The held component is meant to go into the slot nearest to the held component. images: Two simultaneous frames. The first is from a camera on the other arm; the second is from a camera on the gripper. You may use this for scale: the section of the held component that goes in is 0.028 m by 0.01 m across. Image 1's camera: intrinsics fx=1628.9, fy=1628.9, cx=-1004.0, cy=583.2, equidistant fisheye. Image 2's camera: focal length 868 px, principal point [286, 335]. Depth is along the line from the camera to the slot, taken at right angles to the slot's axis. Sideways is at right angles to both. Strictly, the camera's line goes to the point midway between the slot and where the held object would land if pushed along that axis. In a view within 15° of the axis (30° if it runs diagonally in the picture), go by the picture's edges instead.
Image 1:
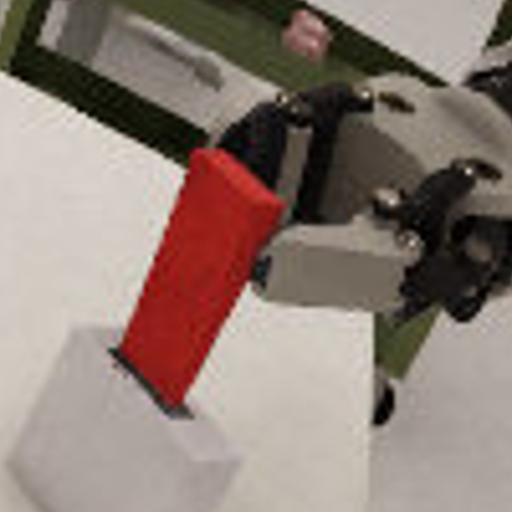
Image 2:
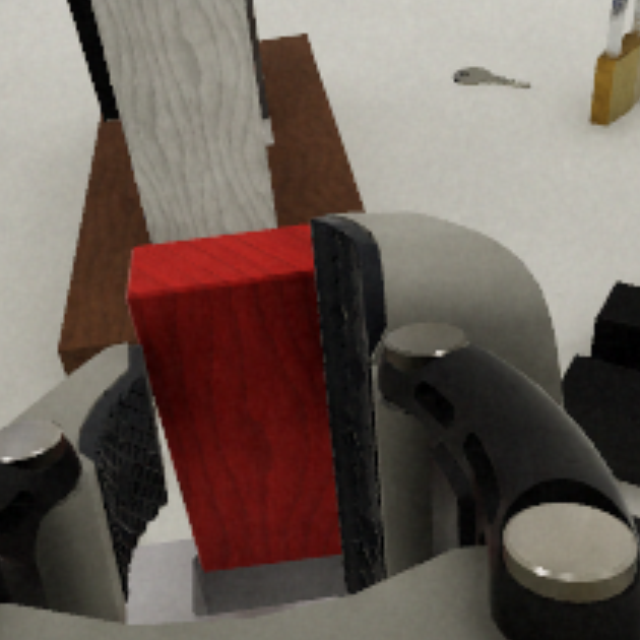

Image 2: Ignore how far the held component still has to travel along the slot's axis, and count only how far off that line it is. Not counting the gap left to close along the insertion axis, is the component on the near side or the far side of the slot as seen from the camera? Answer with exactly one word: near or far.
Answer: far
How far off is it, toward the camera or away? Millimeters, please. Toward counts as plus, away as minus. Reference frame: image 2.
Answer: -2.7 mm
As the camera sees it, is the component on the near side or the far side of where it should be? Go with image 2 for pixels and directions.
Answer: the far side
